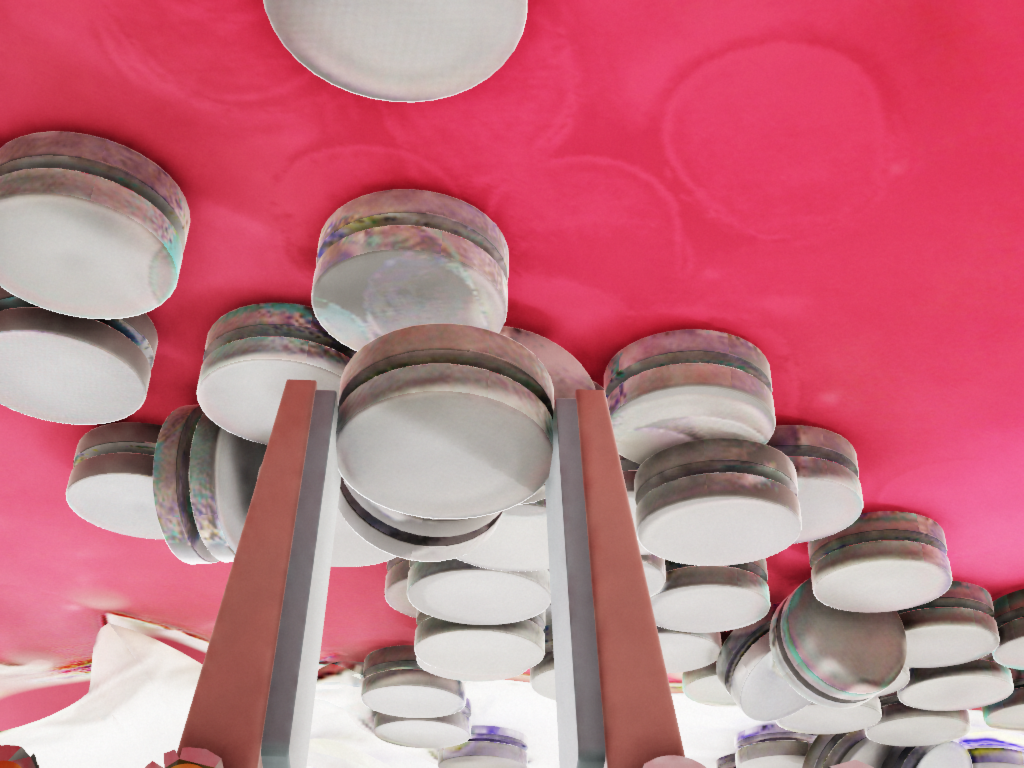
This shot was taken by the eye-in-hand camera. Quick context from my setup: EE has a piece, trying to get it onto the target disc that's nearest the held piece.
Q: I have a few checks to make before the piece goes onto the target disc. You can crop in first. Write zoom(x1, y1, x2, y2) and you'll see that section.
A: zoom(150, 0, 720, 570)
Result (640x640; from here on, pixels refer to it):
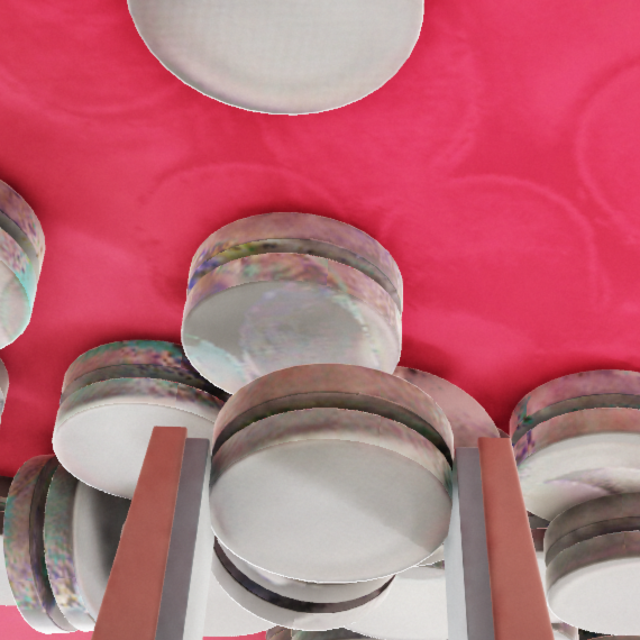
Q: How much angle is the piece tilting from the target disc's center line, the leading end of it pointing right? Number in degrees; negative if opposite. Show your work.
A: Leading end at [333, 440]
10 mm back along its center line: [331, 499]
If it were straight, that would be at [329, 503]
The difference has a component of 0.7 px right
At about 7.48 px/mm, that's 0.7 / 7.48 = 0.1 mm
Its back end leans asin(0.1 / 10) = 1° that way, so its leading end points left
Final answer: -1
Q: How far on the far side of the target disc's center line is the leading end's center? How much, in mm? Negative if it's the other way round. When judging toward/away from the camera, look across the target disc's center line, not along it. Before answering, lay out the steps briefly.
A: Leading end at [333, 440], target disc at [291, 349]
Gap along the axis ≈ 20.4 mm
Pushed straight on, it lands at [341, 322]
Its miss has a component of 30.7 px to the near side
Scale that way ≈ 4.0 px/mm
Offset = 30.7 / 4.0 = 7.7 mm
Final answer: -7.7
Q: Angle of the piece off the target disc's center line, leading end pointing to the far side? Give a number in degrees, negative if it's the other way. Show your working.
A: If it were straight, the piece would be seen about 58° from end-on
It's seen about 52° from end-on
Its back end leans 58 - 52 = 6° to the near side, so its leading end points to the far side
Final answer: 6
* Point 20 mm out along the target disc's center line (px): [281, 462]
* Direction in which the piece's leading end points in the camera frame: [0.00, -0.78, 0.63]
